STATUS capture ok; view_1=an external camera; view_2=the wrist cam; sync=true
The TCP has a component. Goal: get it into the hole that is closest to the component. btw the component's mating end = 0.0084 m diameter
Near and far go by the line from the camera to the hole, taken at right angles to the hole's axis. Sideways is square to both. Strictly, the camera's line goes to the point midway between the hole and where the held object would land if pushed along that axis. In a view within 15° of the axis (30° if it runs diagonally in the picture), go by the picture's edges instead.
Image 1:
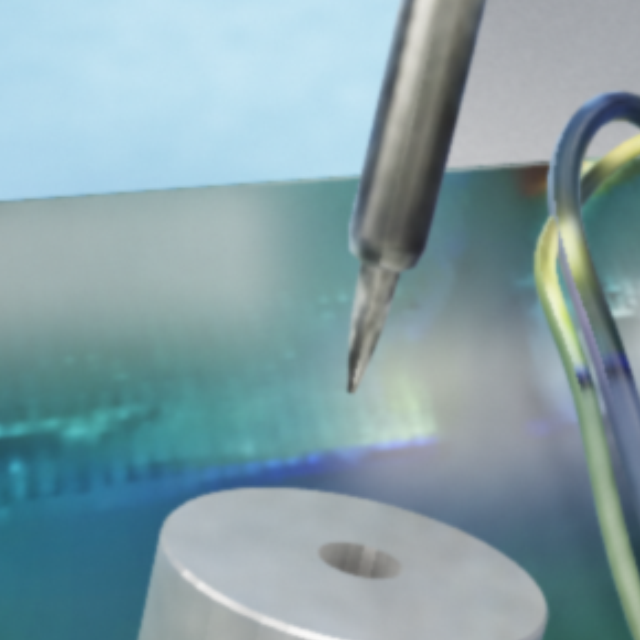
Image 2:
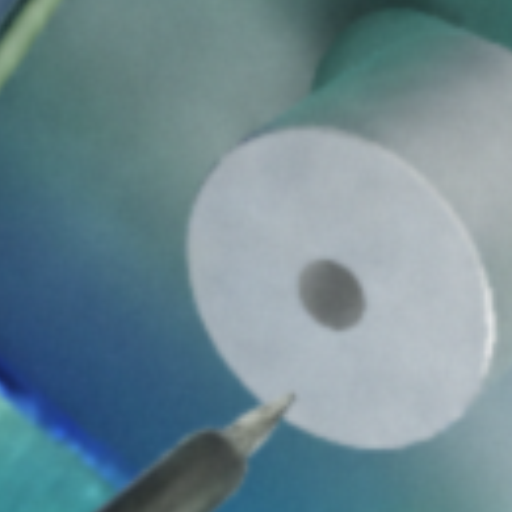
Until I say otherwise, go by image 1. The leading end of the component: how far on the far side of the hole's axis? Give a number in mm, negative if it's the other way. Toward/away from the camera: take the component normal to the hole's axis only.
-4
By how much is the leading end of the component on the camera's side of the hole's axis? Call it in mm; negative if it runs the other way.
4
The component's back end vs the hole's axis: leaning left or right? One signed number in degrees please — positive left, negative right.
0
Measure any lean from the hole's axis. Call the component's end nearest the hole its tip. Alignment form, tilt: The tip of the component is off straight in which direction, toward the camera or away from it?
The tip is off straight by 2° toward the camera.
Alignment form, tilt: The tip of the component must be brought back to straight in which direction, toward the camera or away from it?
The tip must be brought back 2° away from the camera.
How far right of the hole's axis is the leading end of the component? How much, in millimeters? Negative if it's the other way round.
-5
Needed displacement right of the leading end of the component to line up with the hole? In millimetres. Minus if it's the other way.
5
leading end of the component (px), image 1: (351,392)
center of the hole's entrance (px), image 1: (360,560)
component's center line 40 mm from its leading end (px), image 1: (438,22)
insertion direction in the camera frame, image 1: [-0.25, 0.94, 0.23]
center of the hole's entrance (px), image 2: (331,295)
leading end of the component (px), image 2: (292,395)
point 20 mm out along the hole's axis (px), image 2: (248,362)
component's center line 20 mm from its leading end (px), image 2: (197,476)
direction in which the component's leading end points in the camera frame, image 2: [0.57, -0.48, 0.67]
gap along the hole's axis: 20 mm
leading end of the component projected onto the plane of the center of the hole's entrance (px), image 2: (374,324)
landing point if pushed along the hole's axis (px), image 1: (310,562)
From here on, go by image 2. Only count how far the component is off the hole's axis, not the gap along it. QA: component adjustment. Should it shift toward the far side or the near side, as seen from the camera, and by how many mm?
Far side, 2 mm
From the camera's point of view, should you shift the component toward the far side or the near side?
The far side
